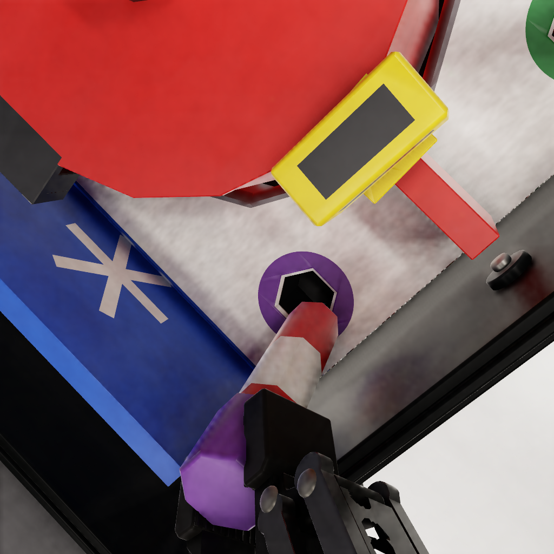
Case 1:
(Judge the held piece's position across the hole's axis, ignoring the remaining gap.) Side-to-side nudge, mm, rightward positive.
-6 mm
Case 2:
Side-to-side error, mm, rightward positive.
6 mm
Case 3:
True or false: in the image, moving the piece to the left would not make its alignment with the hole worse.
True
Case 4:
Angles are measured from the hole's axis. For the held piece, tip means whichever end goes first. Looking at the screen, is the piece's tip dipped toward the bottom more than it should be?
No
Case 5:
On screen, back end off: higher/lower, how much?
Lower, 8.3°
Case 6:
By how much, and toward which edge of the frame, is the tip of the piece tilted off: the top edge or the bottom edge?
8.3° toward the top edge
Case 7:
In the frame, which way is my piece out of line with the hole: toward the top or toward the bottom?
bottom
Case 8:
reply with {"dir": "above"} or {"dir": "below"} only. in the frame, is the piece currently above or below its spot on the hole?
{"dir": "below"}
